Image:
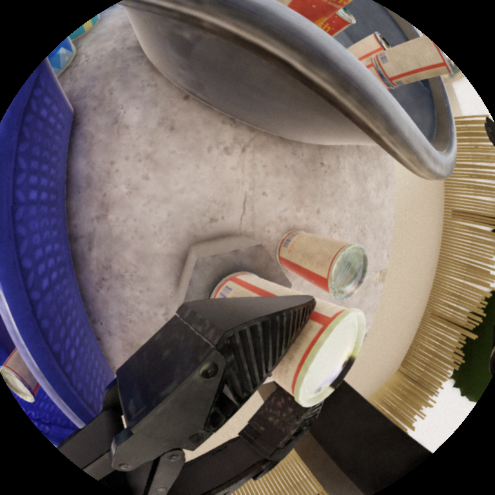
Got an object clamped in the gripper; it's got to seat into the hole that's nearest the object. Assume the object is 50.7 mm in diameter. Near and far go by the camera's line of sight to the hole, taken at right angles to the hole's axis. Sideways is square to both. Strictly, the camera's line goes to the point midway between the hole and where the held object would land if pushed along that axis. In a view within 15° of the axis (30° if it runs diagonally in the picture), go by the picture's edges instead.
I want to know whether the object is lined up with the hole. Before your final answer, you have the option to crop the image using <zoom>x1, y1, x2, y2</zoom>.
<zoom>130, 260, 340, 470</zoom>
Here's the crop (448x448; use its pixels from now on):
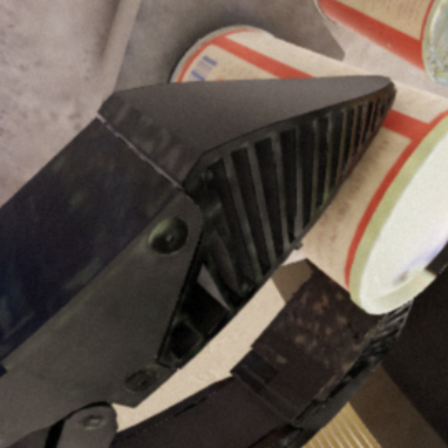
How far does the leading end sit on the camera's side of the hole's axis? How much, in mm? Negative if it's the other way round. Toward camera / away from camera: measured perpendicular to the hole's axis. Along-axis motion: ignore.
4.5
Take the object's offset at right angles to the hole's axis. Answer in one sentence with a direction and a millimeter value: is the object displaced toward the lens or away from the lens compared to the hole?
It is displaced 4.5 mm toward the lens.
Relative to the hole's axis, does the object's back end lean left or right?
right
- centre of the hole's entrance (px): x=233, y=91
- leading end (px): x=232, y=93
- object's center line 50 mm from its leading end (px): x=327, y=153
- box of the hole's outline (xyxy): [165, 26, 295, 147]
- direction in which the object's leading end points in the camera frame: [-0.53, -0.09, 0.84]
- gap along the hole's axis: 7.8 mm
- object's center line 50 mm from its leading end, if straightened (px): x=294, y=178
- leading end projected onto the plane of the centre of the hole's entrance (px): x=226, y=84
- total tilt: 13°
